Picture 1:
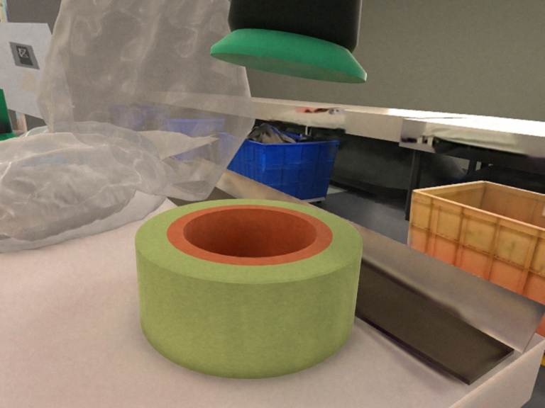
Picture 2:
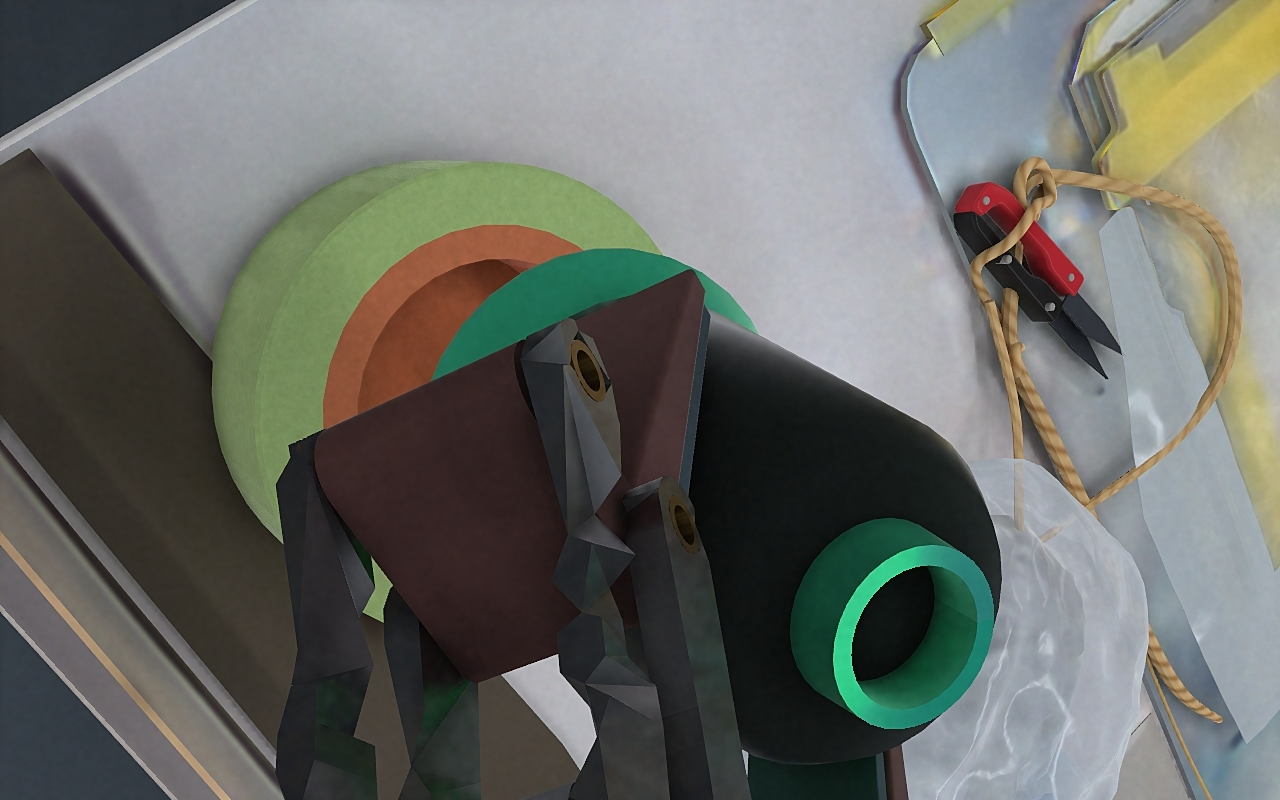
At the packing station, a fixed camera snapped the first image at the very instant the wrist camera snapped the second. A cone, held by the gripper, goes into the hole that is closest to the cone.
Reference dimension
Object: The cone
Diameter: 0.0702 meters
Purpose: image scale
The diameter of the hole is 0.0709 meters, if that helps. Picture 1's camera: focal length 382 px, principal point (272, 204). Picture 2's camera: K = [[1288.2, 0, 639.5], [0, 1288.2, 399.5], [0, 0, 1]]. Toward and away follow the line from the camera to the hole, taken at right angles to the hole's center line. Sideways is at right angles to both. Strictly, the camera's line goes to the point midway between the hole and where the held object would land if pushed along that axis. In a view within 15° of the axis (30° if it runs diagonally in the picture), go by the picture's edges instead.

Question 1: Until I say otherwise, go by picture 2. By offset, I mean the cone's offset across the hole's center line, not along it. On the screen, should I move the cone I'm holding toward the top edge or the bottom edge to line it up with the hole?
bottom
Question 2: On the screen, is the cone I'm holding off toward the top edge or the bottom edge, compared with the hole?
top
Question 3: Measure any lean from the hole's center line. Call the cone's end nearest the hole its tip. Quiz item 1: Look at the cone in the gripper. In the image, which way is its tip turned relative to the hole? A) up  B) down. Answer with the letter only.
A
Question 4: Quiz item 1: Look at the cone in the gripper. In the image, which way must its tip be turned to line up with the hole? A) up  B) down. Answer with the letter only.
B
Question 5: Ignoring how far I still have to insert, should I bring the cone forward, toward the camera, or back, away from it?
I should bring it back.
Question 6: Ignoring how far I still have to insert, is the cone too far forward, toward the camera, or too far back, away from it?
It's too far forward.
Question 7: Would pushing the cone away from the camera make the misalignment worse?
No
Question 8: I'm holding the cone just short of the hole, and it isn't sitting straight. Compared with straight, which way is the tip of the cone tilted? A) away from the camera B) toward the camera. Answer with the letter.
A
